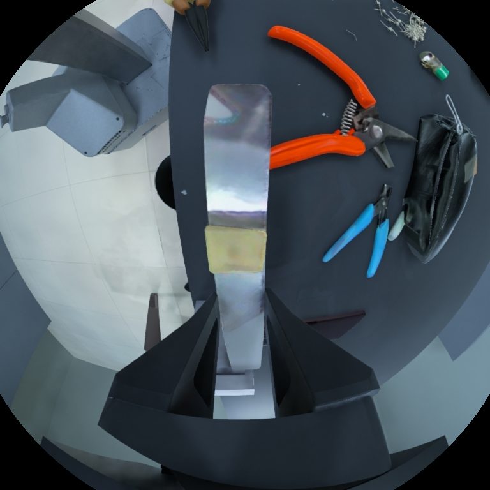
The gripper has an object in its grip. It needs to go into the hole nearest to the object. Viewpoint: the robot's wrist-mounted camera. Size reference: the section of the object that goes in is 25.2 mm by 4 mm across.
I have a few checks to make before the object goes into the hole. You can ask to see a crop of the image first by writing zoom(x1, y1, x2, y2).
zoom(200, 300, 300, 400)
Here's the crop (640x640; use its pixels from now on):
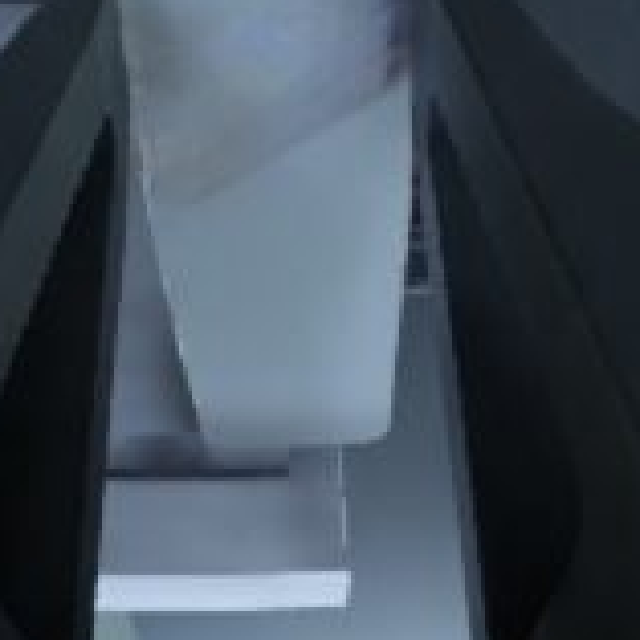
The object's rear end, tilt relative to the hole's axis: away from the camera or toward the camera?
Away
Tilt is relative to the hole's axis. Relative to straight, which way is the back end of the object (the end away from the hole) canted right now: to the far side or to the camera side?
Far side
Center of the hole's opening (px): [184, 456]
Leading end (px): [292, 437]
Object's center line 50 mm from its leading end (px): [282, 232]
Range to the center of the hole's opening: 18.4 cm
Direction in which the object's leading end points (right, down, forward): [0.02, 0.89, 0.46]
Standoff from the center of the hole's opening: 2.1 mm
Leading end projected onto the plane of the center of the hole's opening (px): [292, 442]
